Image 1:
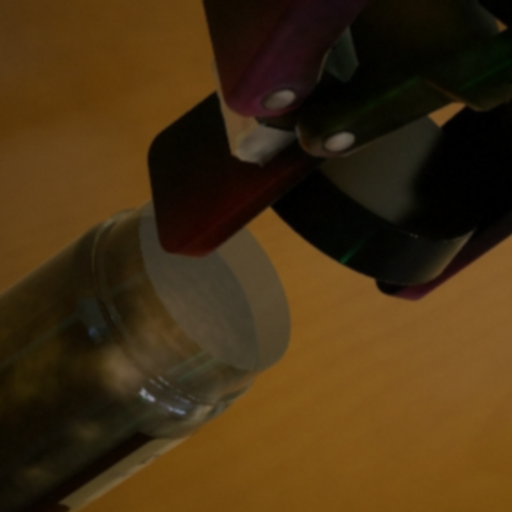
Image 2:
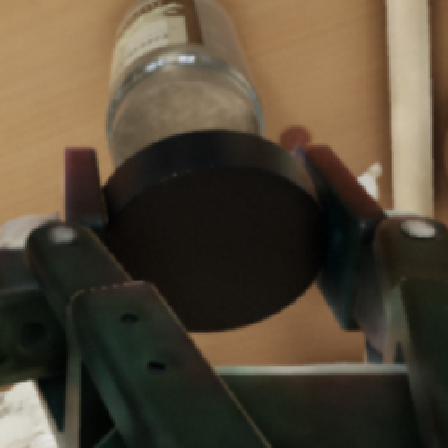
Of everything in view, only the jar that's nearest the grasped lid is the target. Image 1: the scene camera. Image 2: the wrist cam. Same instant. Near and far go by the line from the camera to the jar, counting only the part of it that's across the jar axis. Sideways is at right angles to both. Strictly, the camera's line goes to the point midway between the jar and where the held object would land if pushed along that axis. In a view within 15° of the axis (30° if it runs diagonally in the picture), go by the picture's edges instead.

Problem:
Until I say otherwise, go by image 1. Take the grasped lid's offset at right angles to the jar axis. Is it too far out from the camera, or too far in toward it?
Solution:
Too far in toward the camera, 1.9 mm.

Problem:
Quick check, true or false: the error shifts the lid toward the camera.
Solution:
True

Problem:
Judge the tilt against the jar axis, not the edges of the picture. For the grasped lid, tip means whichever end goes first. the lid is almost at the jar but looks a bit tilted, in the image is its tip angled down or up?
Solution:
its tip is angled down.

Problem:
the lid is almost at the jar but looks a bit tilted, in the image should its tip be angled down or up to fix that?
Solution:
its tip should be angled up.
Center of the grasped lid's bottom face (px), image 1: (340, 189)
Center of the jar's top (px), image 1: (216, 278)
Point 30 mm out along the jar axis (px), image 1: (339, 192)
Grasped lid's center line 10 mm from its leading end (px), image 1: (374, 148)
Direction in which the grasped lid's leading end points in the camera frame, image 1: [-0.56, 0.67, 0.48]
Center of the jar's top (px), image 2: (187, 152)
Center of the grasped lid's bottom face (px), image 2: (203, 217)
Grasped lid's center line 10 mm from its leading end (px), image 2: (211, 254)
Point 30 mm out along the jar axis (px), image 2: (193, 216)
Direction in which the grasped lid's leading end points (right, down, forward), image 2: [0.00, -0.55, 0.84]
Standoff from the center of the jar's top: 31.5 mm
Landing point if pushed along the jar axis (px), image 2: (194, 149)
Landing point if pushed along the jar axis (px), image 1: (210, 280)
